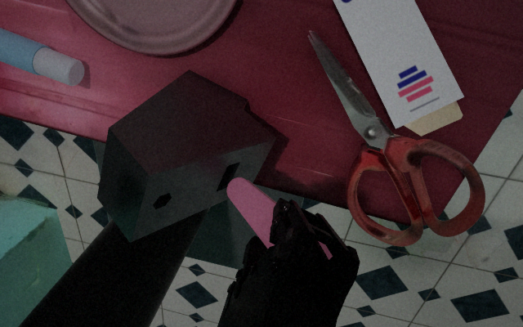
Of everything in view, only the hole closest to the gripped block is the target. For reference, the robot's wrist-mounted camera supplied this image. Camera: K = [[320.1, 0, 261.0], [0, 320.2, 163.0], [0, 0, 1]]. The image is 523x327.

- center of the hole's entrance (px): [228, 176]
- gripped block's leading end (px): [232, 182]
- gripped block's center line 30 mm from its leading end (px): [261, 212]
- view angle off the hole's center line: 66 degrees
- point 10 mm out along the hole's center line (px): [237, 186]
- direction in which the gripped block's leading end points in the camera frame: [-0.65, -0.62, 0.43]
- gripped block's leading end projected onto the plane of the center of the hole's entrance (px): [227, 176]
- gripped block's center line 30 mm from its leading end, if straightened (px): [263, 212]
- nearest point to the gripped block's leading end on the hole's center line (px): [233, 182]

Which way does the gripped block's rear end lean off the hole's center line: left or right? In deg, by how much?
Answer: left, 1 degree

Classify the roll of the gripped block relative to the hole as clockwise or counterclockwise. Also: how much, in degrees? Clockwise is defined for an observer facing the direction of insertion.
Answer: clockwise, 31 degrees

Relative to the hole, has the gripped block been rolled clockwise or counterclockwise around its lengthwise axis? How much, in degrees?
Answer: clockwise, 31 degrees

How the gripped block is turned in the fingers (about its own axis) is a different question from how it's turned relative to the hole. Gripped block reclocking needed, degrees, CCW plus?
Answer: +19°

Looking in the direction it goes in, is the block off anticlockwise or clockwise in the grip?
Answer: clockwise

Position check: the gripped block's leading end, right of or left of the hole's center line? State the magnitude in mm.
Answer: 0 mm

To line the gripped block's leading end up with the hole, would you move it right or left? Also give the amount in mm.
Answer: 0 mm
